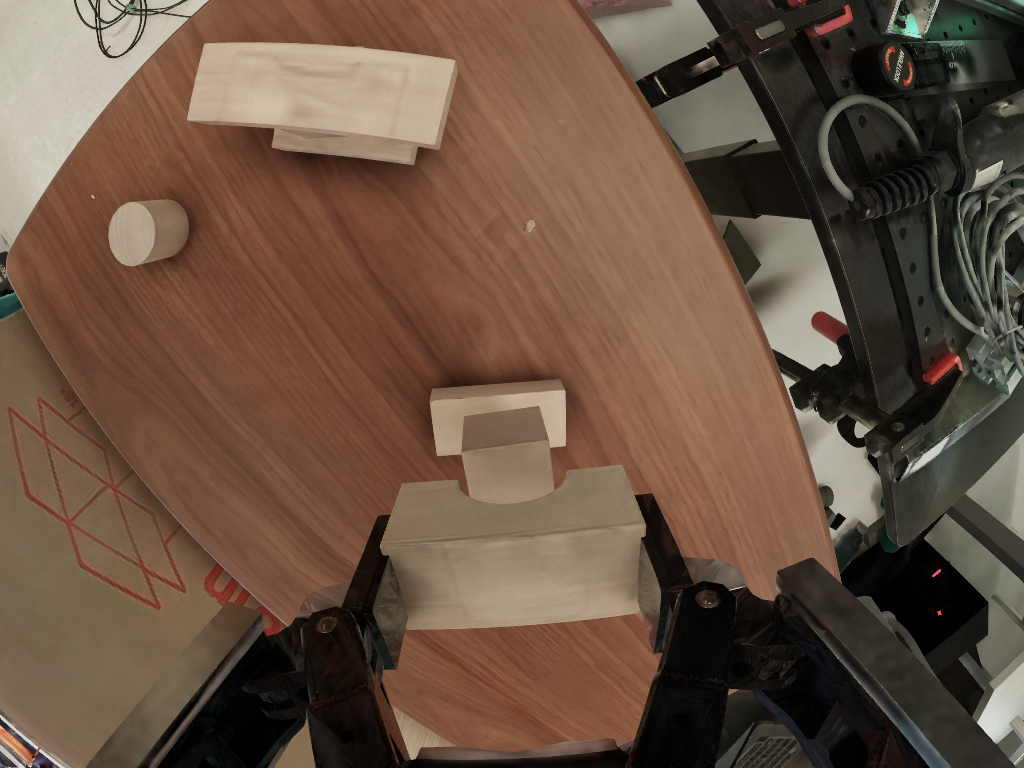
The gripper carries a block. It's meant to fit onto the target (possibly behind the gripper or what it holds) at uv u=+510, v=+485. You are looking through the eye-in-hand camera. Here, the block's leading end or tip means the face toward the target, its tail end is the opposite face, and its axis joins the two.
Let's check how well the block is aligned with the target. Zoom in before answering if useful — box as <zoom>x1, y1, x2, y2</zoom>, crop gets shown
<zoom>380, 360, 670, 650</zoom>
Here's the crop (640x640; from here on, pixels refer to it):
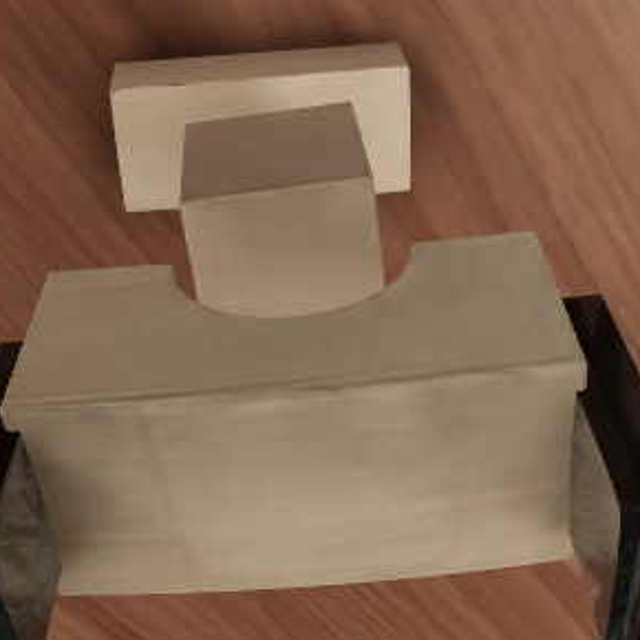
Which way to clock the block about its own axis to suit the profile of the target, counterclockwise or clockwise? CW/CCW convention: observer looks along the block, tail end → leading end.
Counterclockwise
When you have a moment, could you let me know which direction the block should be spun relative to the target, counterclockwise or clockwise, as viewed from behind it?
Counterclockwise
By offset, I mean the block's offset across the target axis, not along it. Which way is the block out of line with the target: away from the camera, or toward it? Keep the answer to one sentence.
It is out of line toward the camera.
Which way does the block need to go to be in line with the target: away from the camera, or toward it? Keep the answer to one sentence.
It needs to go away from the camera.
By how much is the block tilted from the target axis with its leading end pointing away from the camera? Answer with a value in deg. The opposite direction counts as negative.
1
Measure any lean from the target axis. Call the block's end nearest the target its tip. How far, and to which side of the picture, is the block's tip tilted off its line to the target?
3° to the right
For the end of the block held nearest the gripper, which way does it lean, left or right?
left
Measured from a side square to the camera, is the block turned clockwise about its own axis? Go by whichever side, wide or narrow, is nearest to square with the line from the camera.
No
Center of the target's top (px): (288, 276)
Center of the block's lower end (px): (300, 348)
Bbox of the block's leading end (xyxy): [48, 228, 534, 447]
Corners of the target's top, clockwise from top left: (175, 203), (375, 175), (392, 341), (209, 367)
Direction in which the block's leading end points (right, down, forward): [0.00, -0.33, 0.94]
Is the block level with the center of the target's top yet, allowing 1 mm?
No
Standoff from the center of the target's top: 26.1 mm
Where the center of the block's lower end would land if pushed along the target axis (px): (288, 247)
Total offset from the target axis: 5.1 mm
